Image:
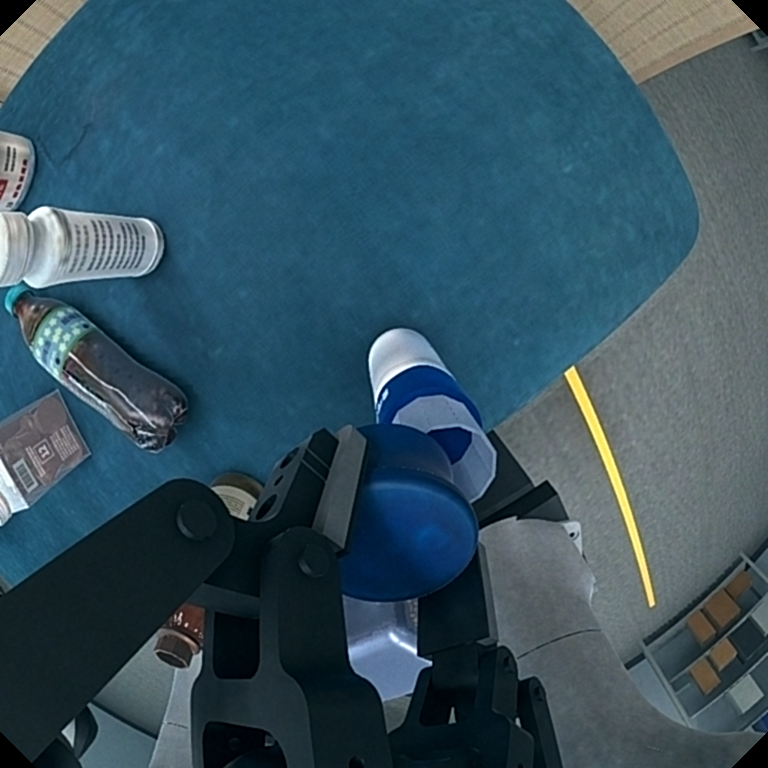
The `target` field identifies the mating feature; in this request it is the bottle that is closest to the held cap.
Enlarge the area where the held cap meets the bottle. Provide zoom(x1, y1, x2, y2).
zoom(140, 180, 560, 600)
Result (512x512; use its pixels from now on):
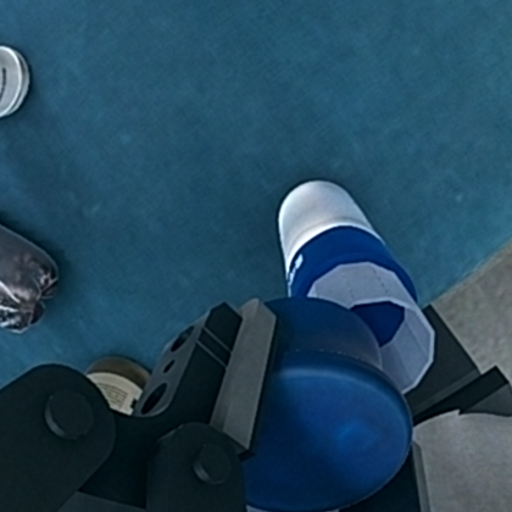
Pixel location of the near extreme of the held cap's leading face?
x=275, y=297
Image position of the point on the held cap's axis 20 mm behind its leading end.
x=302, y=419
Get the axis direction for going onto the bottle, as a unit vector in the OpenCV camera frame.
[-0.06, -0.31, 0.95]
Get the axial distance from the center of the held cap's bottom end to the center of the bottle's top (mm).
8.6
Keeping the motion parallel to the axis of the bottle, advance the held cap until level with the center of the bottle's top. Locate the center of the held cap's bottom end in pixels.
x=295, y=354
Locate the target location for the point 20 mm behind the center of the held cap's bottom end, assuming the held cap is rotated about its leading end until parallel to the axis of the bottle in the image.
x=302, y=417
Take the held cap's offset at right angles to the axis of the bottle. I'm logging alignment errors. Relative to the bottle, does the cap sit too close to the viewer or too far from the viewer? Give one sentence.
It sits too close to the viewer.
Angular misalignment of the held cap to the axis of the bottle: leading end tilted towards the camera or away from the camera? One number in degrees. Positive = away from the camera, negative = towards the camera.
-1
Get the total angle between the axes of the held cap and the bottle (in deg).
1
